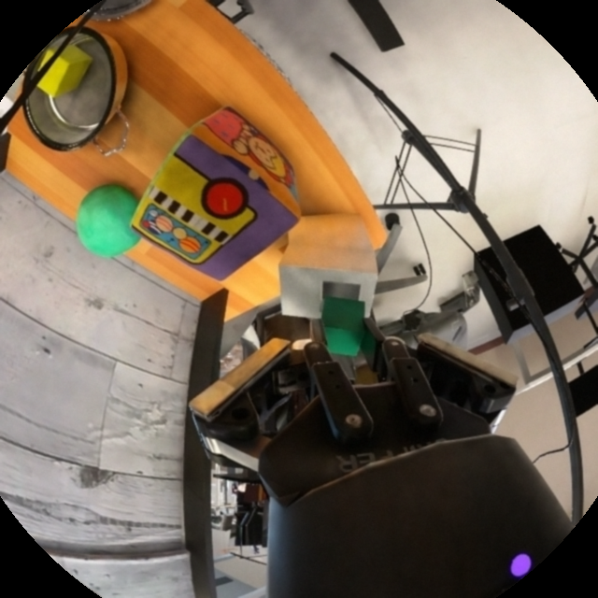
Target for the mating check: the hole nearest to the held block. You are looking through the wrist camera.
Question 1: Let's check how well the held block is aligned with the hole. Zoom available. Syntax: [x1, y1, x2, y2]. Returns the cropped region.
[300, 270, 400, 370]
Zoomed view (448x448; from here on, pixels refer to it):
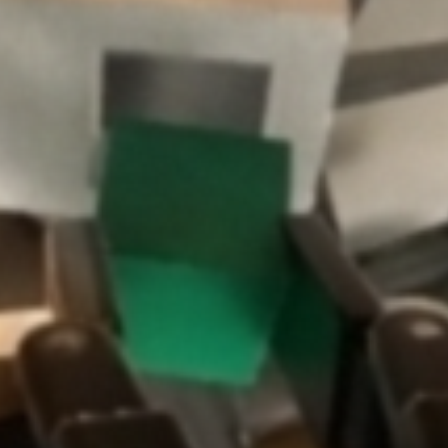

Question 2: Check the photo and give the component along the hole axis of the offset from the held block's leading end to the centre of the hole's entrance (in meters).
0.0038

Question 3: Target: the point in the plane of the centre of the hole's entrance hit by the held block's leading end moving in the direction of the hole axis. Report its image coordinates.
[192, 171]

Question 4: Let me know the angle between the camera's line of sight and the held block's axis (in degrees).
47

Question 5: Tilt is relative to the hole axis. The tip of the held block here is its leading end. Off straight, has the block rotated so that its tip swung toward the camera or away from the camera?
Toward the camera

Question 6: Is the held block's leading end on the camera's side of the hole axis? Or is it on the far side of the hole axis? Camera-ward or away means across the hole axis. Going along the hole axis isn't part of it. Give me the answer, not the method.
Far side

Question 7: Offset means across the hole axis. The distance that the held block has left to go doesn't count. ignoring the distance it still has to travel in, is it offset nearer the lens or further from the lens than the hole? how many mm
further from the lens, 8.8 mm

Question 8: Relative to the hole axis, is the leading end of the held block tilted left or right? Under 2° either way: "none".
none

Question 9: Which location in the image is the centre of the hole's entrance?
[182, 130]

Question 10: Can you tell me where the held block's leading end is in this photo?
[191, 185]

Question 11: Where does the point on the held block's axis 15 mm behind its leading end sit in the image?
[184, 253]

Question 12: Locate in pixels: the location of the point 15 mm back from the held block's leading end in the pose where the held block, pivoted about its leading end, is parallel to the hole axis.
[186, 246]

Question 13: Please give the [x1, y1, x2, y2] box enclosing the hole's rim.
[87, 47, 285, 206]

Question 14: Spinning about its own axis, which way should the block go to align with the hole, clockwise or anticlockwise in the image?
It should go anticlockwise.

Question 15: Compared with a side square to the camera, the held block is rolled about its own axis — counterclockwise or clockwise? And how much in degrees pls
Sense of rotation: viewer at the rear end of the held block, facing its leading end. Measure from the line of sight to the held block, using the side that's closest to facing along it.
4° clockwise

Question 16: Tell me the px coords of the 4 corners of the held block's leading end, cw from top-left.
[113, 112], [293, 139], [260, 251], [98, 227]
